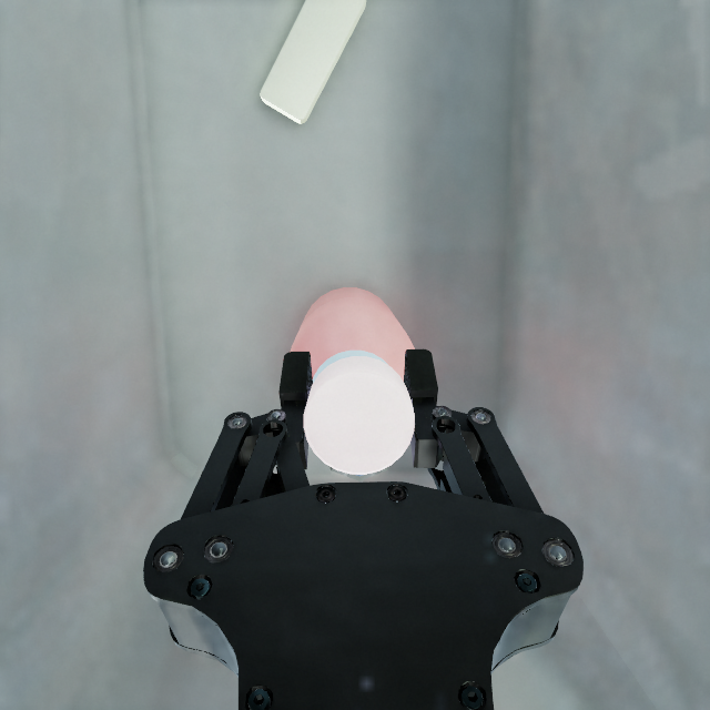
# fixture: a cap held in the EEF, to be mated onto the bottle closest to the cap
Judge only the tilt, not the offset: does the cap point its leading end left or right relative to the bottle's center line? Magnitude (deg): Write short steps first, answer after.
Leading end at (358, 405)
10 mm back along its center line: (359, 416)
If it were straight, that would be at (359, 416)
The difference has a component of 0.9 px left
At about 3.61 px/mm, that's 0.9 / 3.61 = 0.2 mm
Its rear end leans asin(0.2 / 10) = 1° that way, so its leading end points right
Answer: right, 1°
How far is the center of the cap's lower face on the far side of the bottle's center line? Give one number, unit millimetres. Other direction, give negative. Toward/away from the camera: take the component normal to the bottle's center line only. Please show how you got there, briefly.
Leading end at (358, 405), bottle at (359, 443)
Gap along the axis ≈ 3.3 mm
Pushed straight on, it lands at (358, 402)
Its miss has a component of 40.6 px towards the camera
Scale that way ≈ 3.16 px/mm
Offset = 40.6 / 3.16 = 12.8 mm
Answer: -12.8
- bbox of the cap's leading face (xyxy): [308, 356, 409, 453]
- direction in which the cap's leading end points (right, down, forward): [0.00, -0.20, 0.98]
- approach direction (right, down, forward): [-0.03, -0.20, 0.98]
